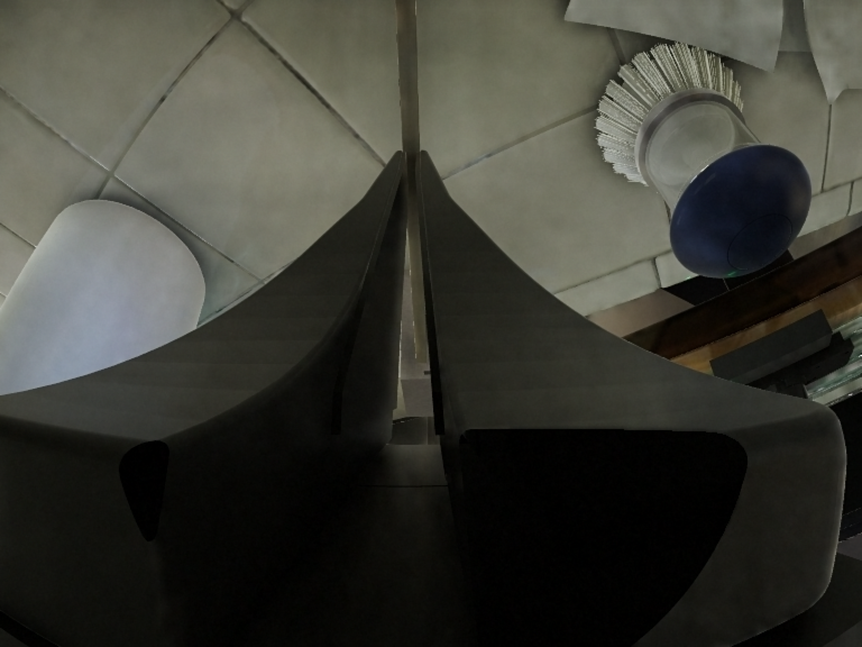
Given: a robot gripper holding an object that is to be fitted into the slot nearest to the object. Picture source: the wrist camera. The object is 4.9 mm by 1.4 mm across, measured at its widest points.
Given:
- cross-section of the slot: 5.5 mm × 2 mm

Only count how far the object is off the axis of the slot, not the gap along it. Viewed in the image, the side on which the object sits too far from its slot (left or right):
Left
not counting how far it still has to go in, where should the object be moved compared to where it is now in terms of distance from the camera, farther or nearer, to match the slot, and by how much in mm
nearer, 2 mm
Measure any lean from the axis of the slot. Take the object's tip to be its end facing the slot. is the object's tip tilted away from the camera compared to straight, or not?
no
